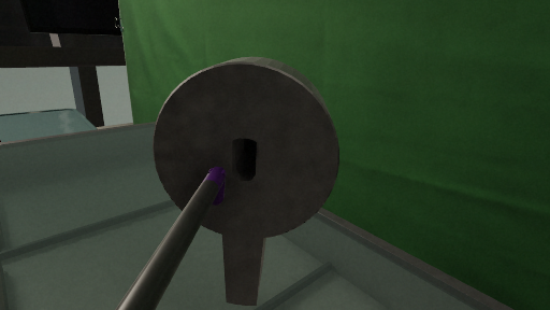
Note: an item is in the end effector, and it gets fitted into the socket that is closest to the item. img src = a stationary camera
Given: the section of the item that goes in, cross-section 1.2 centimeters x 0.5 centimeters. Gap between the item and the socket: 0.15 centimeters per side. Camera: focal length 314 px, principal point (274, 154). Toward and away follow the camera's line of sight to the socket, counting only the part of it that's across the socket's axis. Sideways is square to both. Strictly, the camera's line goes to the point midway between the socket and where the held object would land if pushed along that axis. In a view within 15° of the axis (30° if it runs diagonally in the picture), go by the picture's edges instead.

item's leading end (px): (218, 183)
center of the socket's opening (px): (244, 160)
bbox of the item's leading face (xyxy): [210, 165, 226, 199]
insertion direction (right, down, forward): [0.08, -0.35, 0.93]
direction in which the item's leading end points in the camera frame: [0.08, -0.35, 0.93]
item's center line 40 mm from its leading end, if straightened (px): (169, 268)
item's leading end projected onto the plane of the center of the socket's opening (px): (222, 175)
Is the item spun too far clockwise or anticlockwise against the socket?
clockwise
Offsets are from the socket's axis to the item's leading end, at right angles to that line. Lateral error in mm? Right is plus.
-4.0 mm
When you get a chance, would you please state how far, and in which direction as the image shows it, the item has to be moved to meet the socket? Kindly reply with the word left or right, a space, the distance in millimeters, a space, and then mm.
right 4.0 mm
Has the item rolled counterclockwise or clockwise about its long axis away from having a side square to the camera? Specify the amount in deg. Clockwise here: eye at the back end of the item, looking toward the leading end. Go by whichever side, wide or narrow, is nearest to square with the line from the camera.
counterclockwise, 24 degrees
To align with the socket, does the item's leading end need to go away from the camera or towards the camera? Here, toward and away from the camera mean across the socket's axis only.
towards
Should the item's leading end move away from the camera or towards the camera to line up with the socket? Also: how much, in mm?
towards, 8.4 mm
